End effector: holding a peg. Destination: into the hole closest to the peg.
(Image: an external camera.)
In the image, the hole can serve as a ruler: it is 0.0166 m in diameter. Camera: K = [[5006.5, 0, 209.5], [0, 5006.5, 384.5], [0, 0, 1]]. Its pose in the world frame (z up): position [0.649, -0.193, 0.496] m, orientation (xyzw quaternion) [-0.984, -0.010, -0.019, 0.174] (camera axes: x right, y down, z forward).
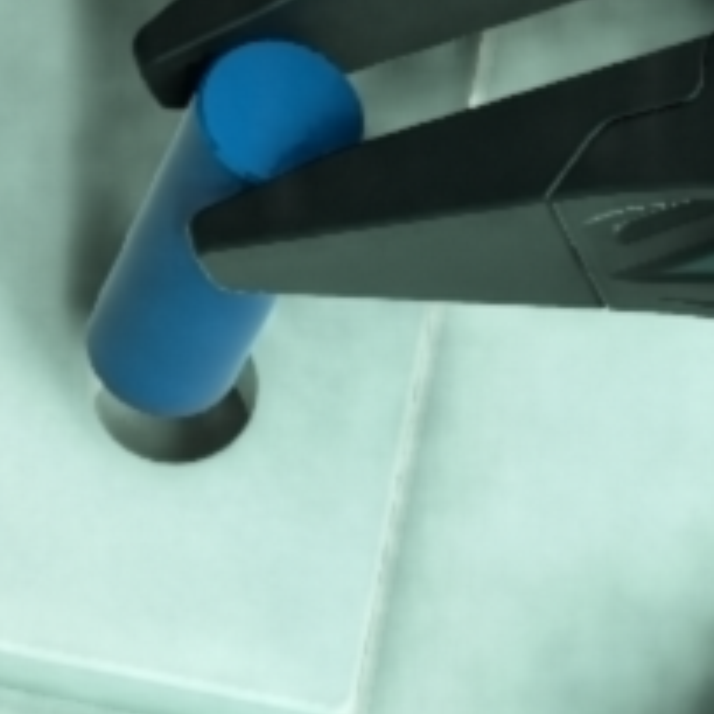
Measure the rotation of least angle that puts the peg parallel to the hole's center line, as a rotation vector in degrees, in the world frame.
[6, -11, 0]
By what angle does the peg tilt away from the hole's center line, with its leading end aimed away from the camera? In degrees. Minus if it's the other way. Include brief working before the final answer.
If it were straight, the peg would be seen about 21° from end-on
It's seen about 29° from end-on
Its top leans 29 - 21 = 8° away from the camera, so its leading end points toward the camera
Answer: -8
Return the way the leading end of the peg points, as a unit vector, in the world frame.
[-0.19, -0.11, -0.98]
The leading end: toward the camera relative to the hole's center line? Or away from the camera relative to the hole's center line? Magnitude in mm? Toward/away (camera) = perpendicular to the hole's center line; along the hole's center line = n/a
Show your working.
Leading end at (162, 348), hole at (173, 384)
Gap along the axis ≈ 10.4 mm
Pushed straight in, it lands at (158, 384)
Its miss has a component of 1.5 px toward the camera
Scale that way ≈ 9.26 px/mm
Offset = 1.5 / 9.26 = 0.2 mm
Answer: 0.2 mm toward
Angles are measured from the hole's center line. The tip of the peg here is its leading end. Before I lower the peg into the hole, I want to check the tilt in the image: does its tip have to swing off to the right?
Yes
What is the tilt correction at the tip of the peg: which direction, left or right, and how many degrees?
Right, 10°
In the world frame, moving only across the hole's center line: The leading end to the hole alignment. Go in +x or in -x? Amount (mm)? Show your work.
Move right ≈ 1.5 mm, along [1.00, -0.08, 0.00]
Move away from the camera ≈ 0.2 mm, along [0.08, 1.00, 0.00]
x: 1.5 × 1.0 + 0.2 × 0.08 = 1.5 mm
Answer: 1.5 mm +x
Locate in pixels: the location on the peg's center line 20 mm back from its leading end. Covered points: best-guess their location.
(208, 256)
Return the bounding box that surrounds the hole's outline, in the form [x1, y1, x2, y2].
[90, 307, 255, 461]
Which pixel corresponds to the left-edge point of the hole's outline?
(90, 376)
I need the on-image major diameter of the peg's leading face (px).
158
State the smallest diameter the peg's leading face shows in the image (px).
137
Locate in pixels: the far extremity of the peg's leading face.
(167, 278)
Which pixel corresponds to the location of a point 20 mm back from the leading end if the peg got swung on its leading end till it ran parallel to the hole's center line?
(169, 275)
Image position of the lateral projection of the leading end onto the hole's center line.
(177, 348)
